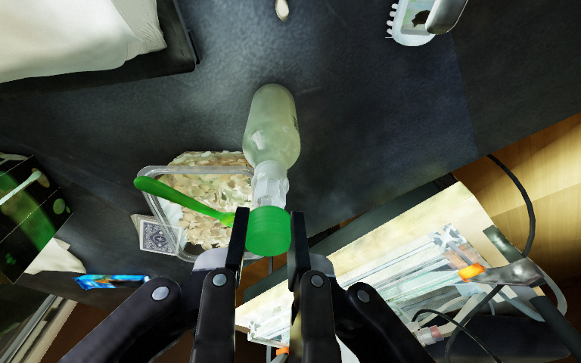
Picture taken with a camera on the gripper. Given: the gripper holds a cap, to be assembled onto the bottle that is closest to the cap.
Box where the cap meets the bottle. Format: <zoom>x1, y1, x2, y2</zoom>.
<zoom>230, 170, 330, 270</zoom>
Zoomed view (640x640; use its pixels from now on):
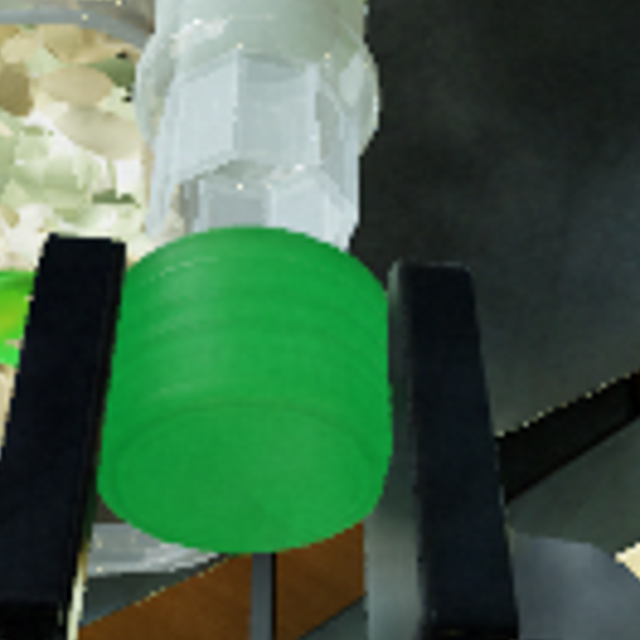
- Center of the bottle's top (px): (252, 225)
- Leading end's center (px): (248, 307)
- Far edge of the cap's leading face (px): (245, 390)
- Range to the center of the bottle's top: 13.8 cm
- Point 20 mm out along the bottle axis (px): (244, 398)
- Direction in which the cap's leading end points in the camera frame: [-0.05, -0.67, 0.74]
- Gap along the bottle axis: 8.7 mm
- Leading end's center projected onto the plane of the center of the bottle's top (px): (251, 237)

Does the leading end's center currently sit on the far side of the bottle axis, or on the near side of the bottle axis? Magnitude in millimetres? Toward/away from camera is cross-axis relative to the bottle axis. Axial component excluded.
Far side, 1.6 mm

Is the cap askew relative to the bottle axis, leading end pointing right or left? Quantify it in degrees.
Left, 0.8 degrees

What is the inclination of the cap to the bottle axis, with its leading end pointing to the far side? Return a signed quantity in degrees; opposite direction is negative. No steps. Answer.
-1.9
